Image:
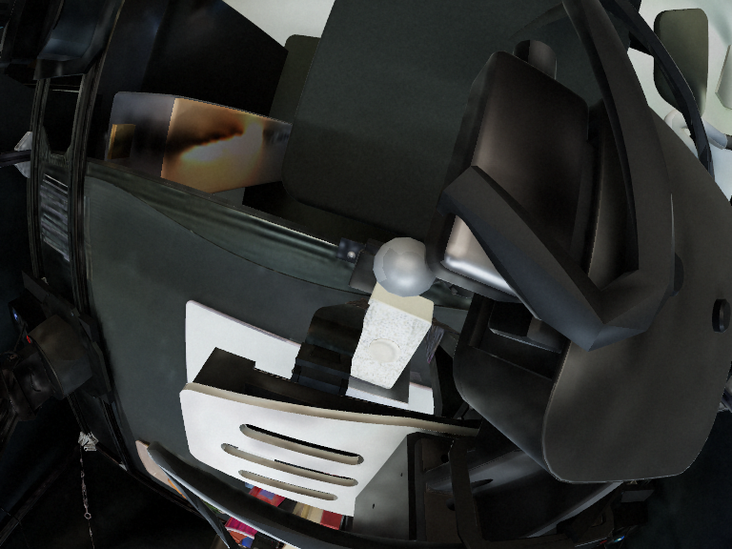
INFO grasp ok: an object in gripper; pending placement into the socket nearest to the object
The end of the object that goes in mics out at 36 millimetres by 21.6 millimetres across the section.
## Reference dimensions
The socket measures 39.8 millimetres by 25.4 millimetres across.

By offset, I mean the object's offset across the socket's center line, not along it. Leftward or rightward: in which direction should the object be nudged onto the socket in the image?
Leftward

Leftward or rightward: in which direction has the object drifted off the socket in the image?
Rightward

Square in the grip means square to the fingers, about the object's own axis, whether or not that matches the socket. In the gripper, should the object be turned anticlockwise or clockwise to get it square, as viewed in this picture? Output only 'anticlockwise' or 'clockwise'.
anticlockwise

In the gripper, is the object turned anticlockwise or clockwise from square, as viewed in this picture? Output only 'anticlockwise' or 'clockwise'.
clockwise

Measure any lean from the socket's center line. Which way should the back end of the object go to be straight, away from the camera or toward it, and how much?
Away from the camera, 12 degrees.

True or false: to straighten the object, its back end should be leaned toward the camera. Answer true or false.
false
